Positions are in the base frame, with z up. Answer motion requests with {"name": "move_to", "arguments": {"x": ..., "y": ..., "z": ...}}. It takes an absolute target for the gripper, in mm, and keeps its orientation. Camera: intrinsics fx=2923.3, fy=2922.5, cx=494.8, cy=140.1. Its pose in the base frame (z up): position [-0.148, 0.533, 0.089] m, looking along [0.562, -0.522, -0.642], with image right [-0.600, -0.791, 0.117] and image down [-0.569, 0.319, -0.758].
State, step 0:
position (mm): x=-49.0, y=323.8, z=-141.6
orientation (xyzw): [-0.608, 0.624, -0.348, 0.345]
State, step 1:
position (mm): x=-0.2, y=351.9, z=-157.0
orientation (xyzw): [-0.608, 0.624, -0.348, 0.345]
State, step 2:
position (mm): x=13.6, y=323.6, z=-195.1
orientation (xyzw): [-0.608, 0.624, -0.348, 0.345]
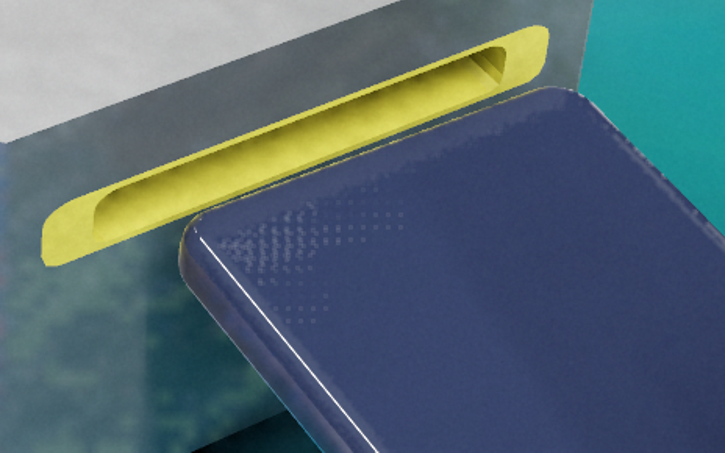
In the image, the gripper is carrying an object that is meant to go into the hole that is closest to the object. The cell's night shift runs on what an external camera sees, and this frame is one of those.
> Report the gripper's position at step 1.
x=-0.2, y=351.9, z=-157.0
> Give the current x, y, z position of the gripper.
x=13.6, y=323.6, z=-195.1
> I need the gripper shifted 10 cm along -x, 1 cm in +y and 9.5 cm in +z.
{"name": "move_to", "arguments": {"x": -86.4, "y": 333.6, "z": -100.1}}
